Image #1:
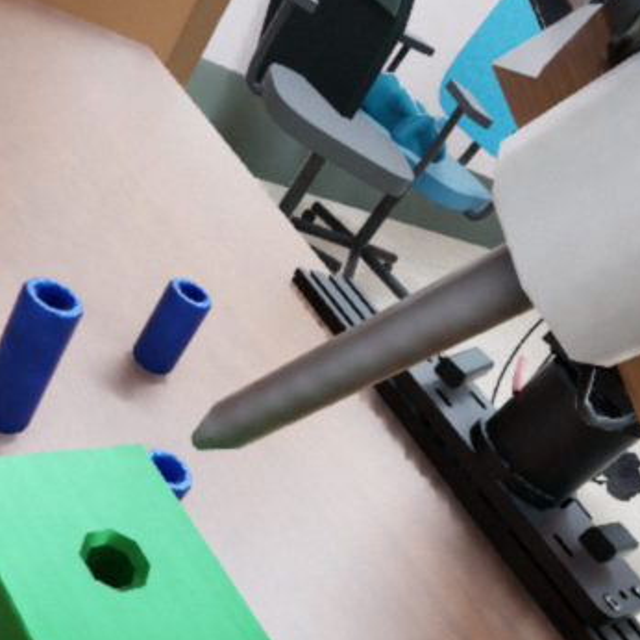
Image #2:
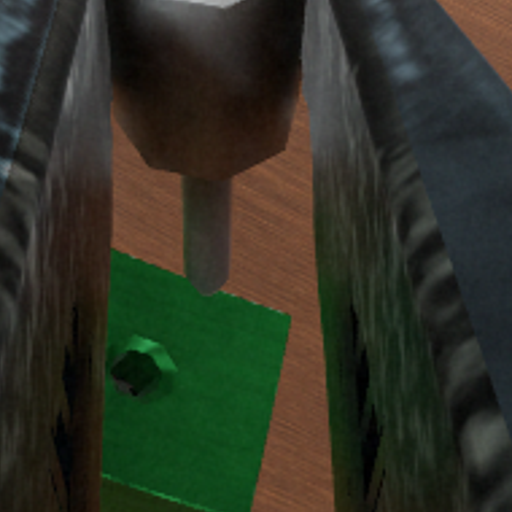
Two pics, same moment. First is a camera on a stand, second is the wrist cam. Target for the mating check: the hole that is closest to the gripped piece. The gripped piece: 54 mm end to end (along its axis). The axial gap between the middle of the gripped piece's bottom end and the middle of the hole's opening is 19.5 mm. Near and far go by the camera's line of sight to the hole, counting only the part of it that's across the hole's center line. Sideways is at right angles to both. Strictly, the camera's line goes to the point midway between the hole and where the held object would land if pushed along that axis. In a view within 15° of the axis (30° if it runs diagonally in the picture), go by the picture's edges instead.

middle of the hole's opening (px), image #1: (115, 559)
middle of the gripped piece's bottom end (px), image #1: (196, 442)
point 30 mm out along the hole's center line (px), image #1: (264, 347)
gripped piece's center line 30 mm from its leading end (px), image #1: (519, 276)
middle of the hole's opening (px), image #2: (140, 369)
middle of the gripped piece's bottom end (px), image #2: (207, 289)
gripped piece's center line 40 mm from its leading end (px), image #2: (207, 49)
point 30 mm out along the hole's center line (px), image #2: (256, 260)
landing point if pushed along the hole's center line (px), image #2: (137, 356)
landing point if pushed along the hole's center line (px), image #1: (108, 567)
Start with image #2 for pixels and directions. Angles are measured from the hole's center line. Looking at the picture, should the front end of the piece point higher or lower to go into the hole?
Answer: higher
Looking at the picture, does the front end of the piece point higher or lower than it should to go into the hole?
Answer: lower
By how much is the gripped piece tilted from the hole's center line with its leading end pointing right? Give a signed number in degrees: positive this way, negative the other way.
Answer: +23
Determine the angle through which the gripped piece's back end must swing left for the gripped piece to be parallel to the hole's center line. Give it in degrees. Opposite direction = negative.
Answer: -23
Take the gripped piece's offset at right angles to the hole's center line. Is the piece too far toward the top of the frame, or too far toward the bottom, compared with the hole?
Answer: Too far toward the top
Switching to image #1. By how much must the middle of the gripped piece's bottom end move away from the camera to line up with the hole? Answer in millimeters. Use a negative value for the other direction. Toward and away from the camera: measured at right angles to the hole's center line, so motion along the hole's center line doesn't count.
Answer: +1.6
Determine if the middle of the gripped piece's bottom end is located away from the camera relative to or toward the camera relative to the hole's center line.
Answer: toward
